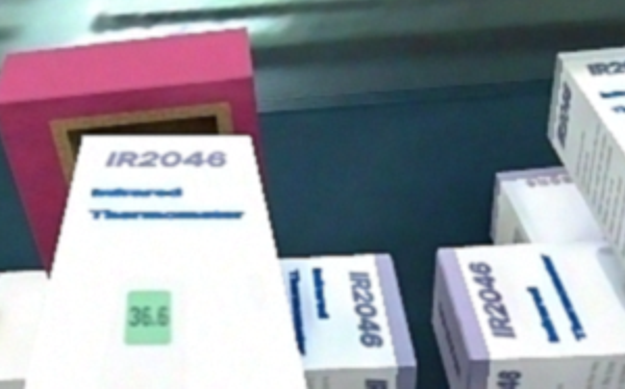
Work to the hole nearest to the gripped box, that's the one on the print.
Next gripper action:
Swing the gripped box's back end 14 degrees to the far side, pivoting on its leading end. Turn it 8 degrees counterclockwise, as seen from its back end. Shift the gripped box 4.7 mm left and 13.9 mm to the far side. Then slide it straight in.
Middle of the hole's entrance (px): (152, 178)
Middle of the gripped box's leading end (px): (166, 207)
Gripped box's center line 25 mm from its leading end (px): (166, 261)
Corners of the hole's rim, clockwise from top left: (66, 130), (216, 114), (232, 222), (95, 235)
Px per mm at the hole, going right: 3.0
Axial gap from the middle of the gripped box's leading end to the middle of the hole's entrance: 25.4 mm
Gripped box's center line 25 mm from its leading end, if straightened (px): (164, 279)
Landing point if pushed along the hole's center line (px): (168, 147)
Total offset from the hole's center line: 14.6 mm
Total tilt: 14 degrees
